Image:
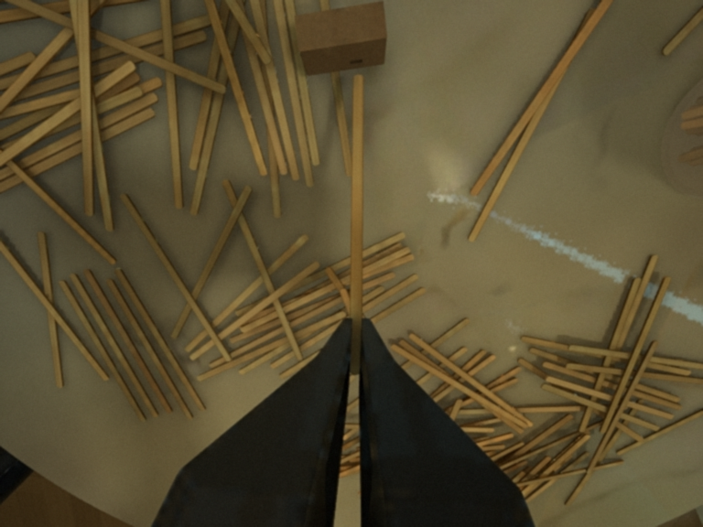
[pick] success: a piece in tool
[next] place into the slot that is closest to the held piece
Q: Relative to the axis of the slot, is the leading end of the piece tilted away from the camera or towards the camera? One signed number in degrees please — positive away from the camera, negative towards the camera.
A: 16

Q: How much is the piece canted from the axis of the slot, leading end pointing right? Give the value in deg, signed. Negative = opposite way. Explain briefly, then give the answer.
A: Leading end at (358, 75)
50 mm back along its center line: (357, 173)
If it were straight, that would be at (370, 182)
The difference has a component of 11.7 px left
At about 2.2 px/mm, that's 11.7 / 2.2 = 5.3 mm
Its rear end leans asin(5.3 / 50) = 6° that way, so its leading end points right
So: 6

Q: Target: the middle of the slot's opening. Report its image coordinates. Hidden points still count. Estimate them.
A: (356, 61)

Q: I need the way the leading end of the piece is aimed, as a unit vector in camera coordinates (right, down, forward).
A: [0.01, -0.98, 0.21]

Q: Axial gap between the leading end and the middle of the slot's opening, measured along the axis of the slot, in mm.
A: 7.1 mm

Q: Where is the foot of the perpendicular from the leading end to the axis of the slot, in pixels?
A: (358, 77)

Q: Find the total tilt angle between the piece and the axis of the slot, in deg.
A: 17
